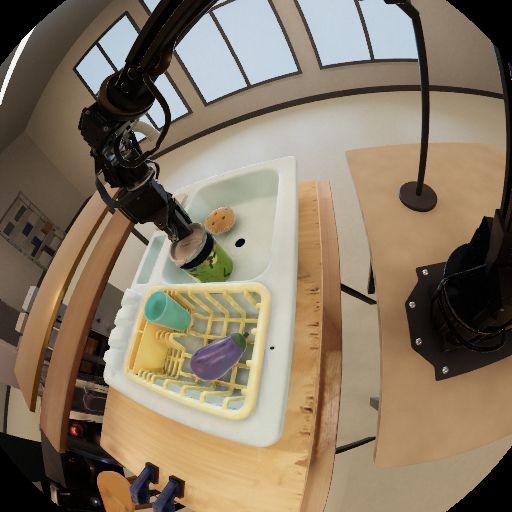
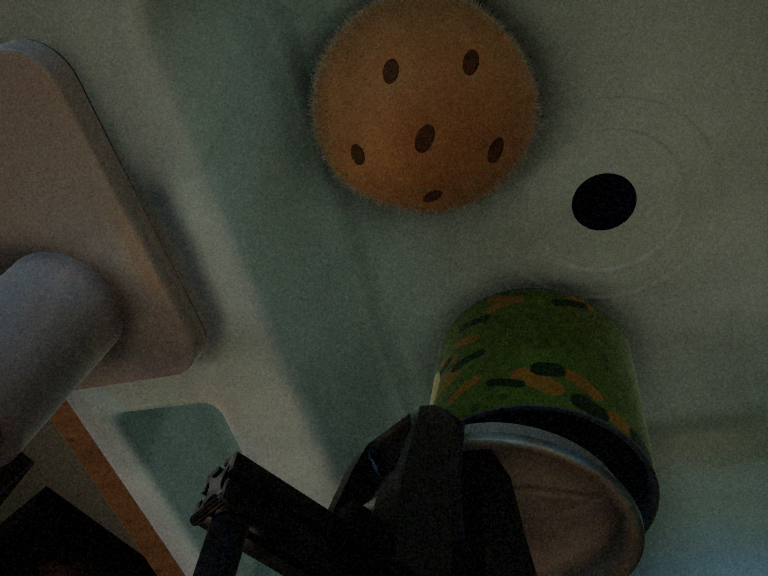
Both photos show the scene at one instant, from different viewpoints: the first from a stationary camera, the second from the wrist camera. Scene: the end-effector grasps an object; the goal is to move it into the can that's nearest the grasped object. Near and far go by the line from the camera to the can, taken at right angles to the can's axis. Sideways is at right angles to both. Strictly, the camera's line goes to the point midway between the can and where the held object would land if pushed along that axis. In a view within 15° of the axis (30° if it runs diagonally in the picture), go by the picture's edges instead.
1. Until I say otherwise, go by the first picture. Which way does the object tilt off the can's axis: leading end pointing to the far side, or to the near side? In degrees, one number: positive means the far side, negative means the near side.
-1.4

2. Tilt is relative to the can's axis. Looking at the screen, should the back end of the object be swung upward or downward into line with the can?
upward

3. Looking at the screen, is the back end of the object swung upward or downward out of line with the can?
downward

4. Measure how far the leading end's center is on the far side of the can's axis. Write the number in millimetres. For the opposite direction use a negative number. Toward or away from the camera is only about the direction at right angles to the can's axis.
7

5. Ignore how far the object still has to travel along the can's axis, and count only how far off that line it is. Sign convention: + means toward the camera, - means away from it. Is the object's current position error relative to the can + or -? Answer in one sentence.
The error is -.
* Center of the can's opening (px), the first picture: [194, 250]
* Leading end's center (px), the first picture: [189, 245]
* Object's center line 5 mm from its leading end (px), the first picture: [187, 243]
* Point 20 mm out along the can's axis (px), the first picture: [186, 241]
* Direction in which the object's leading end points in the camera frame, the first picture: [0.43, 0.51, 0.74]
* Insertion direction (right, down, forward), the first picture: [0.38, 0.54, 0.75]
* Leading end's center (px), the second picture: [508, 505]
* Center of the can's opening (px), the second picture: [534, 496]
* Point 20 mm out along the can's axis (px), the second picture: [535, 559]
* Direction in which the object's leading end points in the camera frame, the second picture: [0.21, -0.55, 0.81]
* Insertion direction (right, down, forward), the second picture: [0.17, -0.52, 0.84]
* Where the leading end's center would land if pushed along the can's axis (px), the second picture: [509, 487]
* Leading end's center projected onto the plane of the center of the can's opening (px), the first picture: [192, 248]

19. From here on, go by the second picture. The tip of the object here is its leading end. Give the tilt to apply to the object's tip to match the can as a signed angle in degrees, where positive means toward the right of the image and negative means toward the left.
-2.8°
